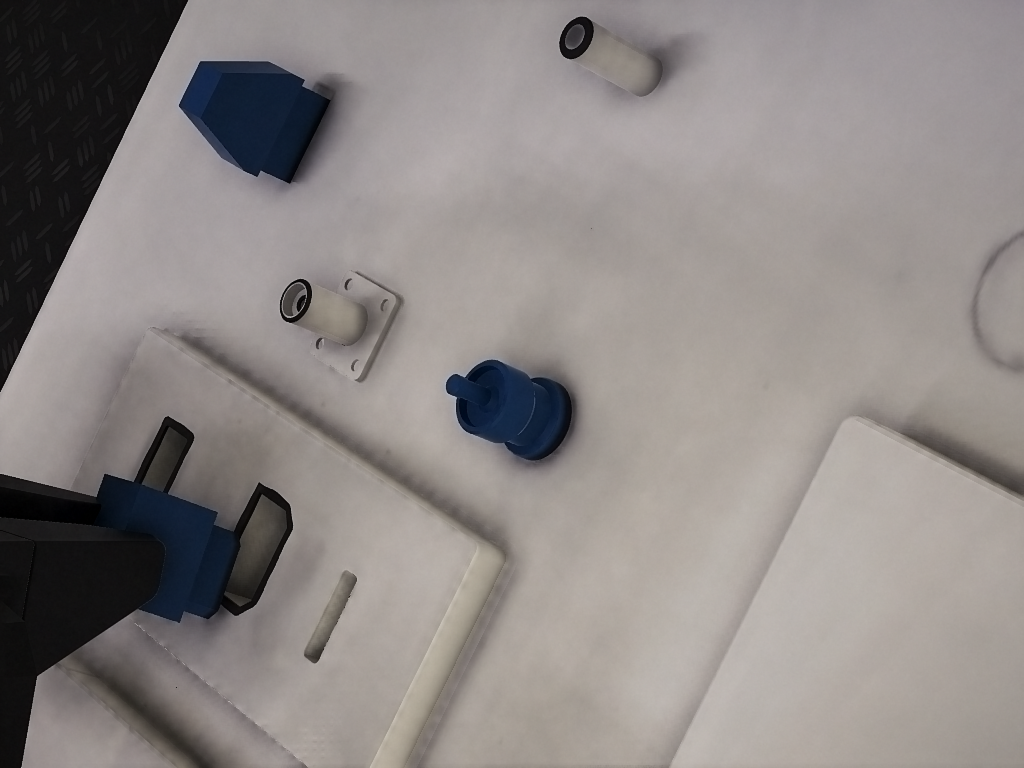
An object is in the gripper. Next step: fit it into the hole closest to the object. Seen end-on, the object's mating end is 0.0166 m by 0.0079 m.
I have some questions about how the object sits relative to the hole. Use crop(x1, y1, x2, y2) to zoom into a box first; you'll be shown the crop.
crop(70, 460, 360, 750)
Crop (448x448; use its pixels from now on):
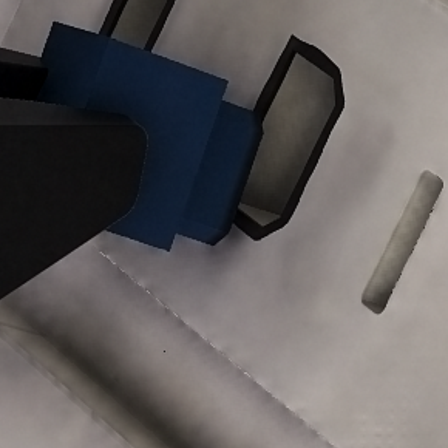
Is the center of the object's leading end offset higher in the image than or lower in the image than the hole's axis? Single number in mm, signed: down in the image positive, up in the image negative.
6
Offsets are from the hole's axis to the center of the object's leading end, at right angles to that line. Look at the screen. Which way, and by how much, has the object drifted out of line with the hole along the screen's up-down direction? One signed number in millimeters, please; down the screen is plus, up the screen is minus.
+6 mm
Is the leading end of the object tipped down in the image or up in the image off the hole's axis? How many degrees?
Down, 1°
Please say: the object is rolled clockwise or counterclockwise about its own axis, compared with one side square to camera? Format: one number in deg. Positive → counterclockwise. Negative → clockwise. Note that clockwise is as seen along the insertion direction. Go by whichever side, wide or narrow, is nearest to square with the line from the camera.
1
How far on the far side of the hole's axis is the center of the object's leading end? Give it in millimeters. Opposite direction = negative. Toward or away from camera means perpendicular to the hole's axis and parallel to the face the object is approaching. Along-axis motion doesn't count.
5
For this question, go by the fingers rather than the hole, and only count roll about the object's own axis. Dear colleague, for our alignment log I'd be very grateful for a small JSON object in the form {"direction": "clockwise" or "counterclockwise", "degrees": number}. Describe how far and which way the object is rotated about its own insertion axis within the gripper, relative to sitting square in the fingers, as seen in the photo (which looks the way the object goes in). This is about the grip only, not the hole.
{"direction": "counterclockwise", "degrees": 13}
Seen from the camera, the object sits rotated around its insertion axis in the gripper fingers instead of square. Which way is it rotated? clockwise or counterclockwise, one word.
counterclockwise
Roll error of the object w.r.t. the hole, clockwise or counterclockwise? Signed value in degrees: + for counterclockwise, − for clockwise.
12
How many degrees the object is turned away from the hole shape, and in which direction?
12° counterclockwise
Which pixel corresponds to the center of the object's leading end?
x=227, y=176
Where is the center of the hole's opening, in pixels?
x=282, y=141
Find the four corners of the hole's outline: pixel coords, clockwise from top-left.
x=292, y=48, x=344, y=86, x=271, y=236, x=220, y=196
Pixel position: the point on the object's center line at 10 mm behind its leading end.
x=162, y=154
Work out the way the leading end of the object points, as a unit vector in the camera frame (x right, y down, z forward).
[0.69, 0.31, 0.65]
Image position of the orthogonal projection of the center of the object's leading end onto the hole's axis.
x=269, y=137
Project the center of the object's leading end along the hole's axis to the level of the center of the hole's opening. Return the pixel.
x=240, y=180
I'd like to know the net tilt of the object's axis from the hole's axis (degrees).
1°
